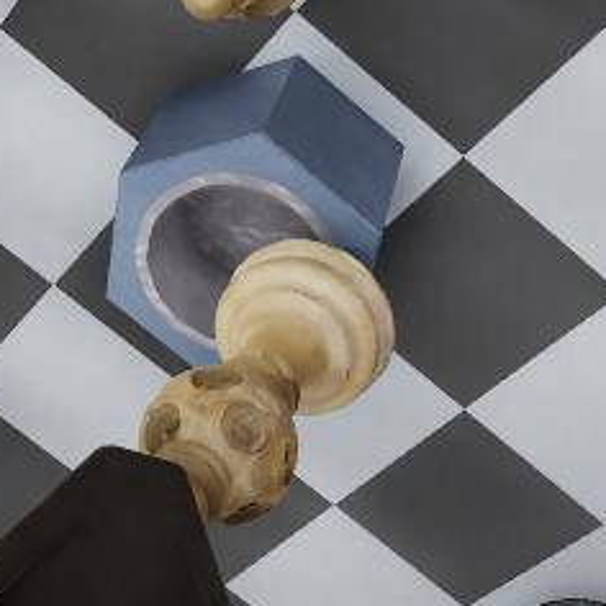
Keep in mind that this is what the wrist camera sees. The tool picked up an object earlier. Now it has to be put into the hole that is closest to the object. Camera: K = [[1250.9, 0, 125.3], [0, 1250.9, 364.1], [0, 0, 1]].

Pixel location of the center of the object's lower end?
[309, 321]
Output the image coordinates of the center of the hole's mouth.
[235, 268]
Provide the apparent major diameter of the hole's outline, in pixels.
186
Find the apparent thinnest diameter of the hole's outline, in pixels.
155
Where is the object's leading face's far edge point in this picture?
[280, 390]
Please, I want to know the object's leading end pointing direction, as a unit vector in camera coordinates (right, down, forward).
[0.43, -0.42, 0.80]
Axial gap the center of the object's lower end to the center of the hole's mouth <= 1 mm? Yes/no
No
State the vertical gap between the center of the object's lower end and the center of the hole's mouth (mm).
6.7
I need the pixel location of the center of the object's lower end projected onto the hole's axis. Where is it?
[227, 289]
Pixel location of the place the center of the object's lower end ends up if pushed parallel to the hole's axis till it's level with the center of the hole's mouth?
[316, 299]
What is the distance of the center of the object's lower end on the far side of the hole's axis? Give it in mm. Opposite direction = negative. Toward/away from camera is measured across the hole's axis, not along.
0.3
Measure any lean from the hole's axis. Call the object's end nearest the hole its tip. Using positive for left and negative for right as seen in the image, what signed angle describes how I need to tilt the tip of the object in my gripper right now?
11°
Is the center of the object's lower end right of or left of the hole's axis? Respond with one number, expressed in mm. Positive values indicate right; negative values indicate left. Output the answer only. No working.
14.3
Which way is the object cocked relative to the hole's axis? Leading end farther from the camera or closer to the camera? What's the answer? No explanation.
Farther
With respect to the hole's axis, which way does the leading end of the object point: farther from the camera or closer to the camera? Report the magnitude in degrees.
5° farther
